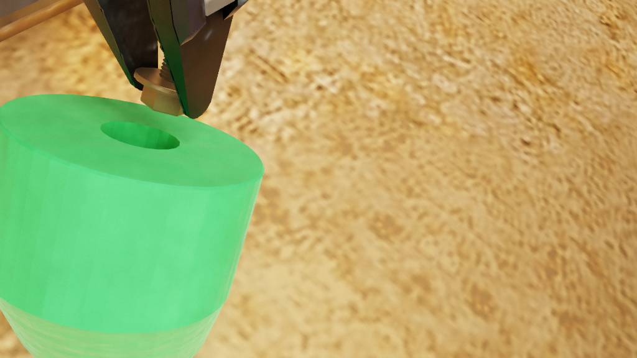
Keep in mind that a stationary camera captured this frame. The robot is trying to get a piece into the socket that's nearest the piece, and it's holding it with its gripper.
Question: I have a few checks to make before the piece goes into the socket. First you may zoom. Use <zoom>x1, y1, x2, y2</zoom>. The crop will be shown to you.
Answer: <zoom>90, 20, 280, 210</zoom>
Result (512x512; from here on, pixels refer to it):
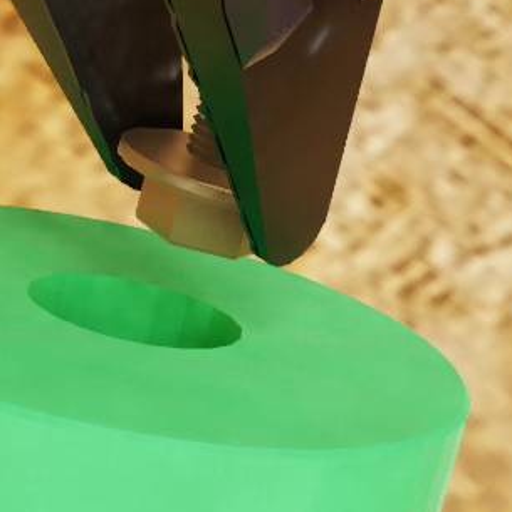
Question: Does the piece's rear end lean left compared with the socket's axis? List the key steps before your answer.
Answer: Leading end at (201, 236)
10 mm back along its center line: (226, 143)
If it were straight, that would be at (222, 141)
The difference has a component of 3.5 px right
At about 10.5 px/mm, that's 3.5 / 10.5 = 0.3 mm
Its rear end leans asin(0.3 / 10) = 2° that way, so its leading end points left
Answer: no
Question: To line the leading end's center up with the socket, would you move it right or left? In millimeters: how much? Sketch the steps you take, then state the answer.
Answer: Leading end at (201, 236), socket at (137, 310)
Gap along the axis ≈ 7.8 mm
Pushed straight in, it lands at (184, 308)
Its miss has a component of 46.1 px right
Scale that way ≈ 10.36 px/mm
Offset = 46.1 / 10.36 = 4.4 mm
Answer: left, 4.4 mm
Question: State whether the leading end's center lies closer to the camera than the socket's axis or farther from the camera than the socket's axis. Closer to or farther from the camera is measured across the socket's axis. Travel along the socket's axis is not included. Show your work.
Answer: Leading end at (201, 236), socket at (137, 310)
Gap along the axis ≈ 7.8 mm
Pushed straight in, it lands at (184, 308)
Its miss has a component of 11.7 px farther from the camera
Scale that way ≈ 2.8 px/mm
Offset = 11.7 / 2.8 = 4.2 mm
Answer: farther
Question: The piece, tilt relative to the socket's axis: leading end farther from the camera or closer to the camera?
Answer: farther
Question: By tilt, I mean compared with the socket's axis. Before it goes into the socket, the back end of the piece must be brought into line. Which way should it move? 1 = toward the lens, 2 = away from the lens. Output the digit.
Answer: 2
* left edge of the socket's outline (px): (26, 285)
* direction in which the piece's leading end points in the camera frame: [-0.33, 0.89, 0.32]
